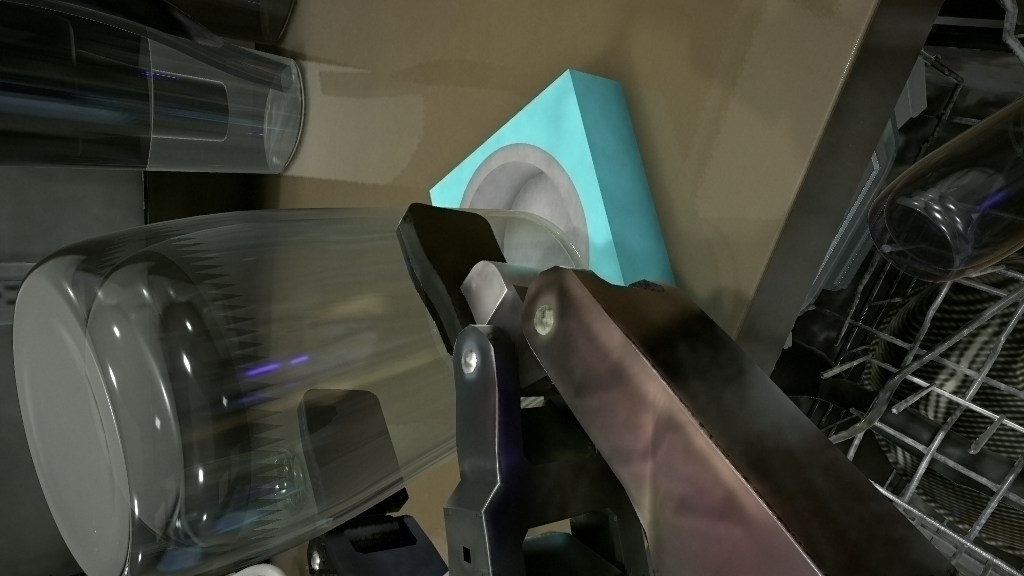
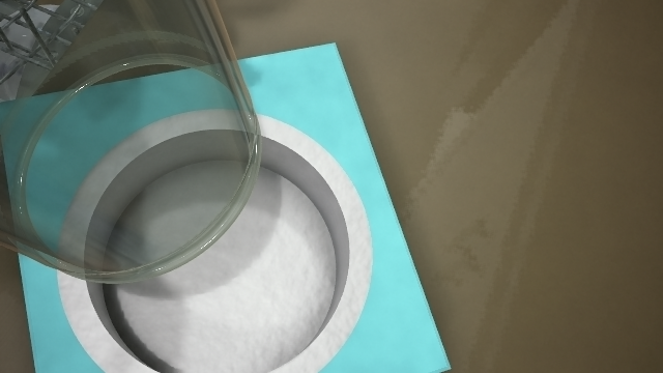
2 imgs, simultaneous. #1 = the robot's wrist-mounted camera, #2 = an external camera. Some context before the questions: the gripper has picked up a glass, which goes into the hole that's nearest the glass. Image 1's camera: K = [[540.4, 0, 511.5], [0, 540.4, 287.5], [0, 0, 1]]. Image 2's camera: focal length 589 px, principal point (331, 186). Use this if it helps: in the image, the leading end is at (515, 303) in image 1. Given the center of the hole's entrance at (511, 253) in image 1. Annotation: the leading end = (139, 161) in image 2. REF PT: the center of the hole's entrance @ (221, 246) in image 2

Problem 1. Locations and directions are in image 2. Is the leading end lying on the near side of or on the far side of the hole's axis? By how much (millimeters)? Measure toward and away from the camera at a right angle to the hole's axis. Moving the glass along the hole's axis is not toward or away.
far side, 23 mm

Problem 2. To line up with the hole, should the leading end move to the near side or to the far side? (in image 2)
near side

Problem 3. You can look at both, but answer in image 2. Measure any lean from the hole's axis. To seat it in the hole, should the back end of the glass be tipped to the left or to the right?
right

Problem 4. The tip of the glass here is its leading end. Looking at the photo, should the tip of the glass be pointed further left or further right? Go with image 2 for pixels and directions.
It should be pointed further left.

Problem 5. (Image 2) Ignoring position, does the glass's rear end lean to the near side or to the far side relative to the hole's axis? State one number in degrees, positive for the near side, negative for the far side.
-9
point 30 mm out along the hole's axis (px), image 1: (445, 255)
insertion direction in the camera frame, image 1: [0.79, -0.06, 0.61]
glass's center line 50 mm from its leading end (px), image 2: (21, 33)
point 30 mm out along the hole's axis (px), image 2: (219, 212)
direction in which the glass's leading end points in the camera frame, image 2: [0.12, 0.42, 0.90]
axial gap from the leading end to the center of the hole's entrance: 15 mm
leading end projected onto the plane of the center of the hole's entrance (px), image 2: (147, 183)
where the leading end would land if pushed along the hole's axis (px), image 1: (549, 300)

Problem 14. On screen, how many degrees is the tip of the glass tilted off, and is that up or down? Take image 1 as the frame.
5°, up
